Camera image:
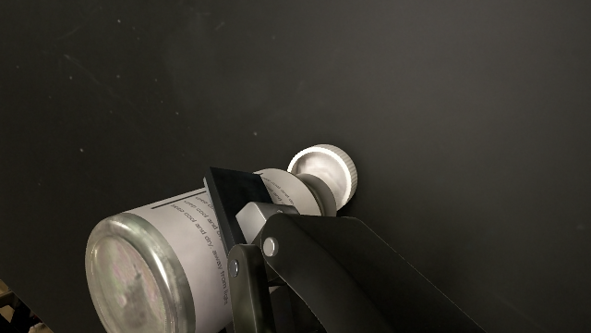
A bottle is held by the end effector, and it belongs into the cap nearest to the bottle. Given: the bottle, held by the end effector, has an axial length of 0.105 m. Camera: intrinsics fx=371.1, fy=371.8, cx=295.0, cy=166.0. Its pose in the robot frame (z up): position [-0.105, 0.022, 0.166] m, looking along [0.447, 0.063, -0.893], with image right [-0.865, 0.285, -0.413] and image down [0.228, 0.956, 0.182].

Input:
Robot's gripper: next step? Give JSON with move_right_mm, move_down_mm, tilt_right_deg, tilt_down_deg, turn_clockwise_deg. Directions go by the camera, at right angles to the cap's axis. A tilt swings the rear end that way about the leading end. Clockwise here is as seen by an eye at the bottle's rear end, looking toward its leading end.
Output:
{"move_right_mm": -0.9, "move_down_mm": -9.1, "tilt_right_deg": 10, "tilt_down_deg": -1, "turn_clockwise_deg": 0}
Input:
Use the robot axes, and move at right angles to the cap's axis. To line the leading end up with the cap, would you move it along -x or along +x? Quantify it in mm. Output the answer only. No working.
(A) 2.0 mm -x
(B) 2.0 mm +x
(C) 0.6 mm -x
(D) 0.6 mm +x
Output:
A
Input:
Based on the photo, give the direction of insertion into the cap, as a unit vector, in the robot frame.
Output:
[0.00, 0.00, -1.00]
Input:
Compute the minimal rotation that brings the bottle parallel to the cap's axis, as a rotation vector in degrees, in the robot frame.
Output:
[-2, -10, 0]
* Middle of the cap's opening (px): (317, 181)
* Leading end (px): (307, 205)
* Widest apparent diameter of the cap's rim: 61 px
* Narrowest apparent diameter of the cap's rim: 55 px
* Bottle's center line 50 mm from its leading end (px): (245, 236)
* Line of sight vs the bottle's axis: 37°
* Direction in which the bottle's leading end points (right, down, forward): [0.56, -0.18, 0.81]
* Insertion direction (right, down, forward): [0.41, -0.18, 0.89]
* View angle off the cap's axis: 25°
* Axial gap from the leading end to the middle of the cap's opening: 16.6 mm
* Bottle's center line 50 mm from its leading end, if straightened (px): (261, 238)
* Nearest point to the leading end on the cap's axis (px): (306, 188)
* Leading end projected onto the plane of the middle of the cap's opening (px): (318, 197)
